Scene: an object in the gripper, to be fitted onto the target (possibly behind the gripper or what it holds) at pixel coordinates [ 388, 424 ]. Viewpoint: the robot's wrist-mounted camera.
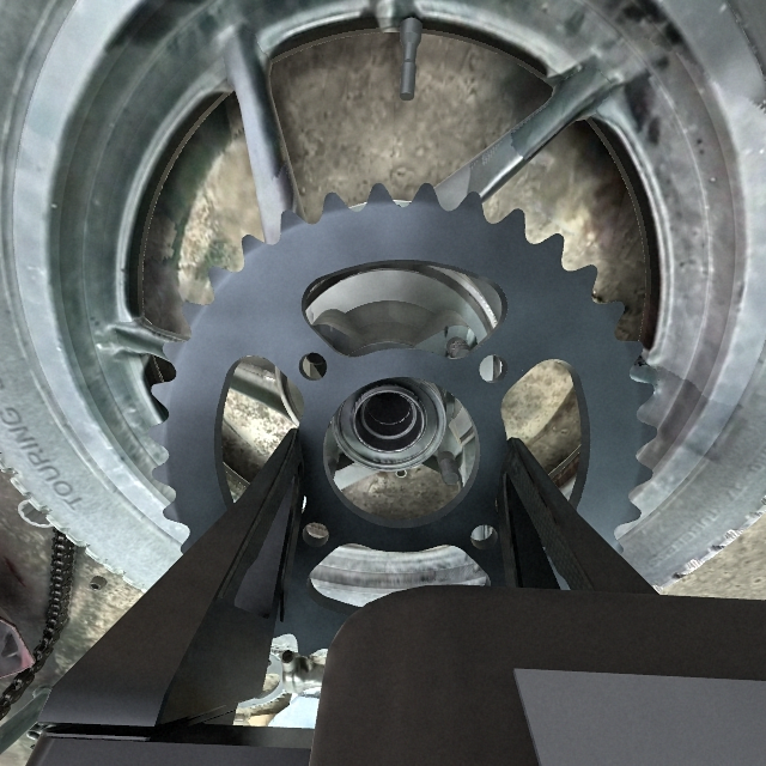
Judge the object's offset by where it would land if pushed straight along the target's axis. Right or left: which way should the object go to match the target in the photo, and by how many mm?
Left, 5.0 mm

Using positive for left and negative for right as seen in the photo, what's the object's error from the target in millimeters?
-5.0 mm

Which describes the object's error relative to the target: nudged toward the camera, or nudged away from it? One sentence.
It's nudged toward the camera.

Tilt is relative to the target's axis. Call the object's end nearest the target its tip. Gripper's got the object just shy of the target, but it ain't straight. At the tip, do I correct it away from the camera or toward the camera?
Toward

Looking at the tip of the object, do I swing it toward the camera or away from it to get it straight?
Toward

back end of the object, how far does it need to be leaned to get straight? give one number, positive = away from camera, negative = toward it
+14.7°
